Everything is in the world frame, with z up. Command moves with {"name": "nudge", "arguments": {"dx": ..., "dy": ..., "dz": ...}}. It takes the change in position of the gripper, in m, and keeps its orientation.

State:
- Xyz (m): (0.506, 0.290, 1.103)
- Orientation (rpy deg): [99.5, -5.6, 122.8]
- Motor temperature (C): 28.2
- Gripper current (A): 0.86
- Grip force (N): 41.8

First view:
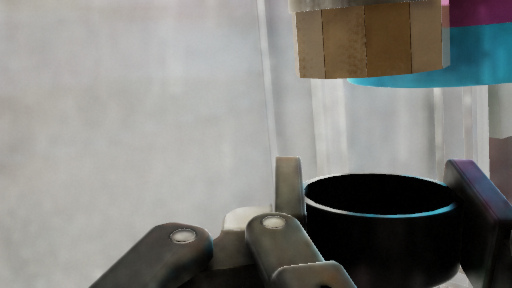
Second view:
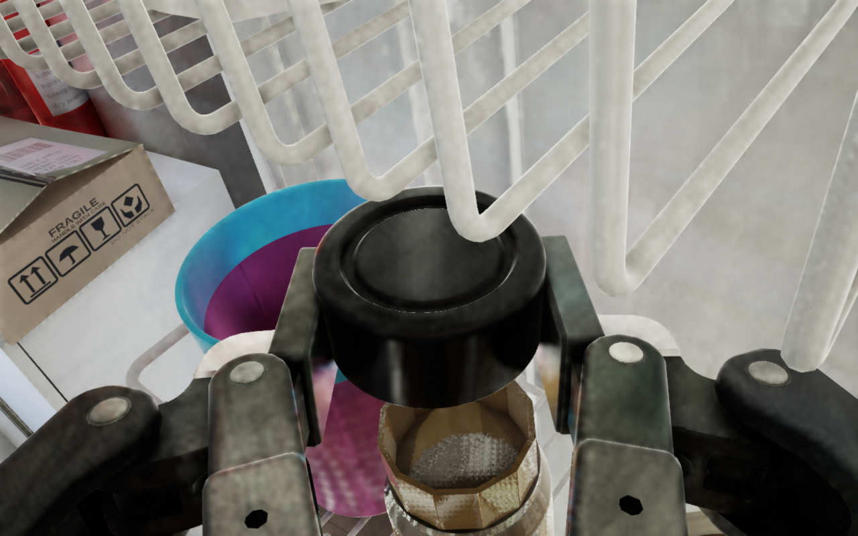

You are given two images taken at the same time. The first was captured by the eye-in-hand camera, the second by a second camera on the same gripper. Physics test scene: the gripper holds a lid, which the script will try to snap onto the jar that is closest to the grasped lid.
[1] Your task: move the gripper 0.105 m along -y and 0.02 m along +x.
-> {"name": "nudge", "arguments": {"dx": 0.020, "dy": -0.105, "dz": 0.000}}
